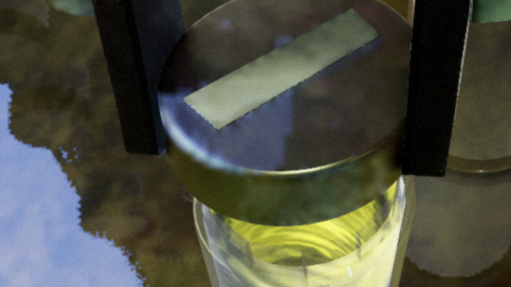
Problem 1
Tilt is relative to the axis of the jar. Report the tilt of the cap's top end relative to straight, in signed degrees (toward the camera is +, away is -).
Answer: -6°

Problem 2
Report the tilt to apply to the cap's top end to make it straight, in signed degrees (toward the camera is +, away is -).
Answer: +6°

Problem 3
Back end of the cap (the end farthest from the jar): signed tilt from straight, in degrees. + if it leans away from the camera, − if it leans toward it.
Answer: 6°

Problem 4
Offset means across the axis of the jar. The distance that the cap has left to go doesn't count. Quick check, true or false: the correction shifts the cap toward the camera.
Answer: True

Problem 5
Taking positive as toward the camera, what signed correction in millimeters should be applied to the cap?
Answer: +5.7 mm

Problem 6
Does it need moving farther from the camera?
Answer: No.

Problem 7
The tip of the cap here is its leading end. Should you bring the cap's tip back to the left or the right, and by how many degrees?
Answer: The right, 2°
